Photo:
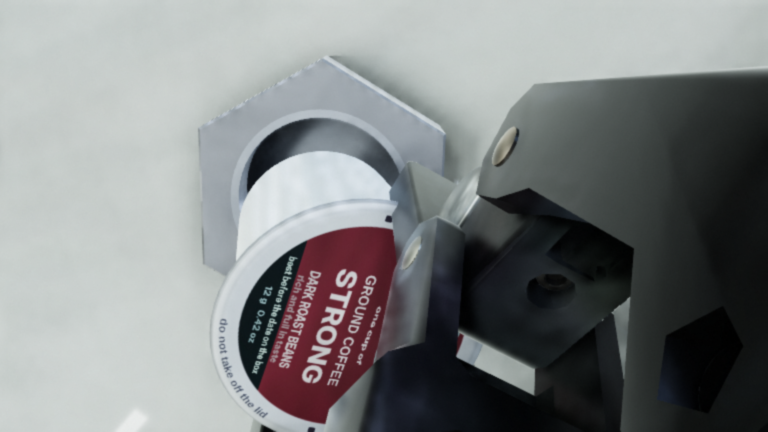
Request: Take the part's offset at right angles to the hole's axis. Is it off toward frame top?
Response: No

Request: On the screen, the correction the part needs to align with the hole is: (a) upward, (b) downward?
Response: (a) upward

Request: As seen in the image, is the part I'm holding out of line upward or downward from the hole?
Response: downward

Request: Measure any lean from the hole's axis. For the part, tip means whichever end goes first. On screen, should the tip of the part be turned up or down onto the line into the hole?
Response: down

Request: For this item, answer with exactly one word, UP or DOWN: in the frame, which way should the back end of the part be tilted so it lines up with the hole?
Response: UP

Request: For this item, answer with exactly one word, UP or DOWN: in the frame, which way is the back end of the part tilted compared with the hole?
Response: DOWN

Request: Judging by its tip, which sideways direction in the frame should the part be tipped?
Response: Right
